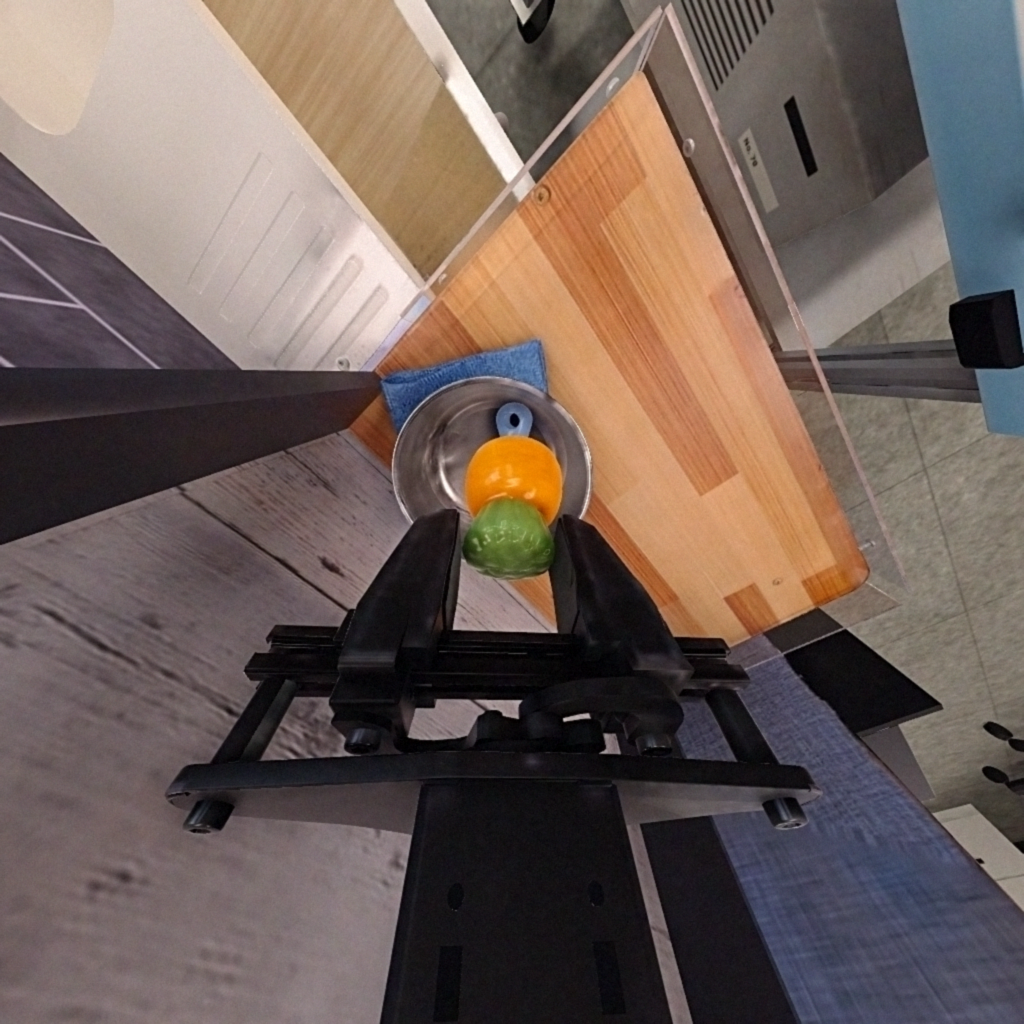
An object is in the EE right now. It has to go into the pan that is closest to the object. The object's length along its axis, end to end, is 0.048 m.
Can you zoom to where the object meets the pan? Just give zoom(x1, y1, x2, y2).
zoom(280, 120, 810, 650)
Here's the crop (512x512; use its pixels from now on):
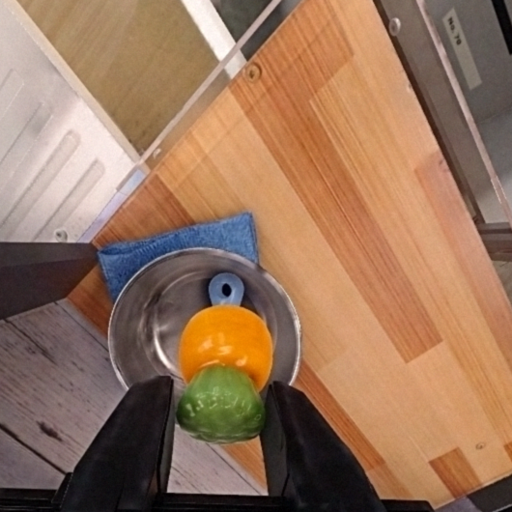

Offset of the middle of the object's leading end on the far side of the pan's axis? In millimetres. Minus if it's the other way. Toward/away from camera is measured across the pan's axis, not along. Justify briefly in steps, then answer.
Leading end at [226, 336], pan at [206, 353]
Gap along the axis ≈ 39.4 mm
Pushed straight in, it lands at [227, 316]
Its miss has a component of 39.6 px to the near side
Scale that way ≈ 1.66 px/mm
Offset = 39.6 / 1.66 = 23.9 mm
Answer: -23.9

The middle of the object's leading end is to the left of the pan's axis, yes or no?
no

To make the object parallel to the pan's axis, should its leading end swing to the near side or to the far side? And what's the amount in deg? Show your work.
If it were straight, the object would be seen about 17° from end-on
It's seen about 42° from end-on
Its rear end leans 42 - 17 = 25° to the far side, so its leading end points to the near side
Answer: 25° to the far side

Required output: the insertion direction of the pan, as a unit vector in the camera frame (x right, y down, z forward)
[0.02, -0.42, 0.91]

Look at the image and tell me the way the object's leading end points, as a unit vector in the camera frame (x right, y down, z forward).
[0.03, -0.76, 0.65]

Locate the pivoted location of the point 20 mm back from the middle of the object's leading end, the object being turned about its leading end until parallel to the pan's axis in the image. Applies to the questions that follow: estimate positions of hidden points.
[226, 352]
